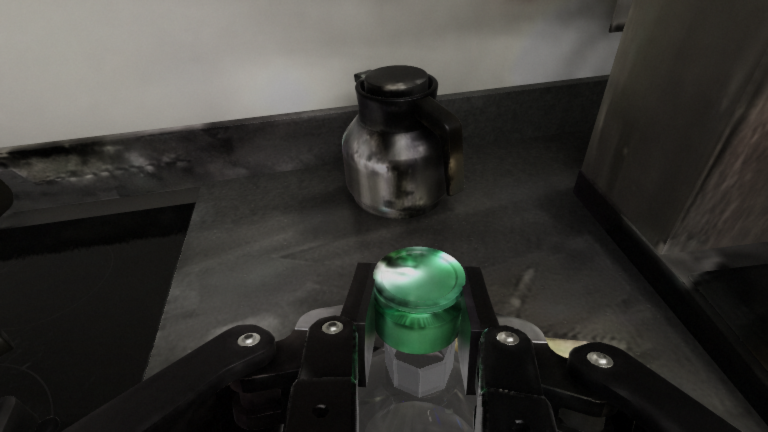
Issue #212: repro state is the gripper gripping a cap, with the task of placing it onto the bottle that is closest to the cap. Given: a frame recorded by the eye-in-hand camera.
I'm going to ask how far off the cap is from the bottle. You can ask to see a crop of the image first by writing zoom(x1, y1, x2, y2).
zoom(350, 210, 520, 380)
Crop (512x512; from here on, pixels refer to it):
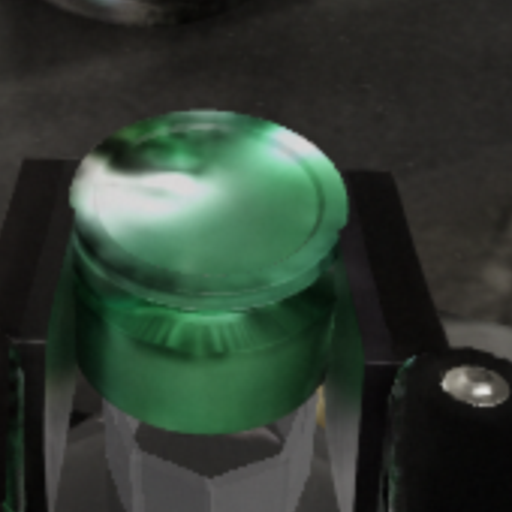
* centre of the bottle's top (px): (209, 391)
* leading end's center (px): (201, 326)
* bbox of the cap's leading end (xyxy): [68, 234, 337, 437]
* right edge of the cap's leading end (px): (337, 332)
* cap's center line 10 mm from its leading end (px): (203, 262)
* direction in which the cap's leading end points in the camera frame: [0.02, 0.84, 0.54]
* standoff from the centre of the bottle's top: 9.6 mm
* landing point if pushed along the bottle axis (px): (201, 376)
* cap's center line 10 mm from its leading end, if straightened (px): (202, 269)
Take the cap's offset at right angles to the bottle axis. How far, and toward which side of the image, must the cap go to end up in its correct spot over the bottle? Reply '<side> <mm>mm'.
right 1.0mm
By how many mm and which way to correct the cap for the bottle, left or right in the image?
1.0 mm right
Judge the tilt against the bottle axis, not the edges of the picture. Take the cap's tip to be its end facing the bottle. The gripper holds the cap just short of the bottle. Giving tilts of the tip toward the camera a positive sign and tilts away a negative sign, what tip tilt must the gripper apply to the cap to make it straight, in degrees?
-6°
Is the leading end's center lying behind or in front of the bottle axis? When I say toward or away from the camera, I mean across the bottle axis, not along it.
behind
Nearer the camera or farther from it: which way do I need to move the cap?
Nearer the camera.
